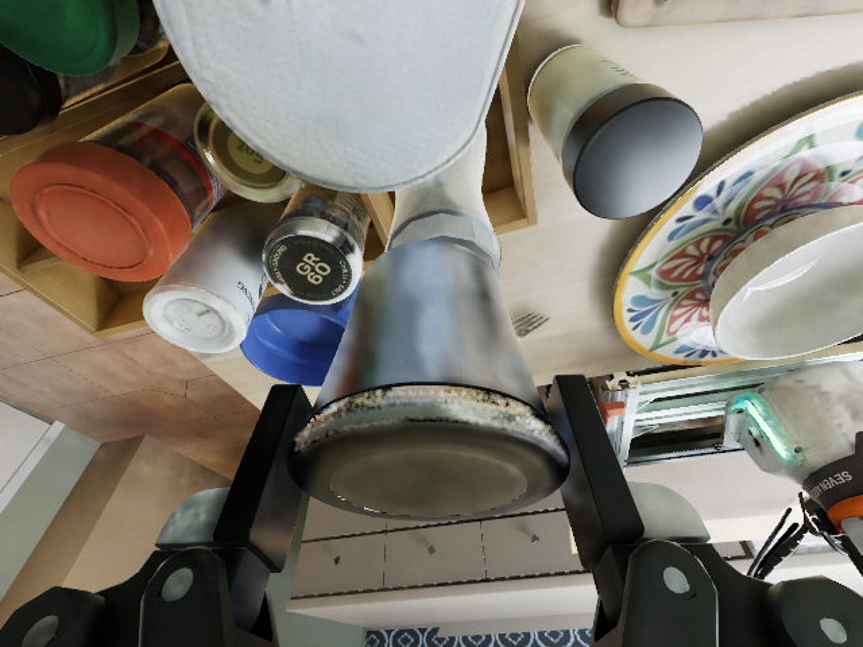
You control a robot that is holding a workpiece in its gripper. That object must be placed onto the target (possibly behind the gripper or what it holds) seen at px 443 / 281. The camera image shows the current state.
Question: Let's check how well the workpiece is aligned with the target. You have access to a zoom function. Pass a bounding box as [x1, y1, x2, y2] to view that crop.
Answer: [170, 170, 600, 600]
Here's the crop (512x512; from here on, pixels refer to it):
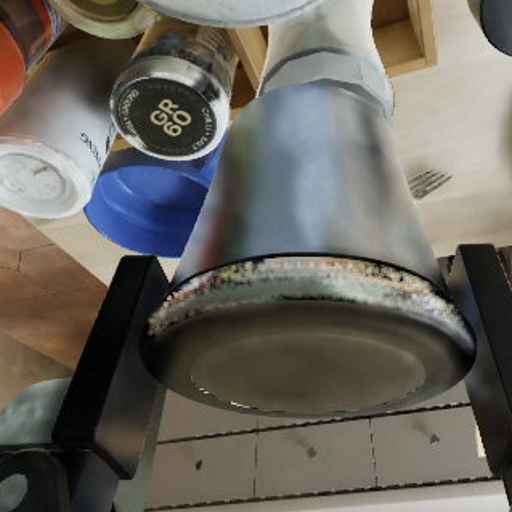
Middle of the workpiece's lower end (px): (309,152)
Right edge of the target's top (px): (394,130)
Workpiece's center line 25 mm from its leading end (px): (309,221)
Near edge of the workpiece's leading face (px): (305,83)
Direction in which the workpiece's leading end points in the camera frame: [0.00, -0.74, 0.67]
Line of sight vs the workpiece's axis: 44°
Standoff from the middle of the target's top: 15.1 mm
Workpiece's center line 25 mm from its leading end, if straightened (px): (311,220)
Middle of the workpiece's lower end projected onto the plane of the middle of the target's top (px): (309,120)
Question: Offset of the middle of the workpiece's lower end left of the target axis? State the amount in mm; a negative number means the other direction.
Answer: 5.1
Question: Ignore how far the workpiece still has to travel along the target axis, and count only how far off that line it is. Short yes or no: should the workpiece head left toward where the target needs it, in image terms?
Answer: No
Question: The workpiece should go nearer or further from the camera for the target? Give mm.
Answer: Further, 5.6 mm.
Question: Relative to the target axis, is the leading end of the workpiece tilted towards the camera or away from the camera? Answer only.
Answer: Towards
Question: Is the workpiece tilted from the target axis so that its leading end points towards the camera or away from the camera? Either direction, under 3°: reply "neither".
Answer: neither
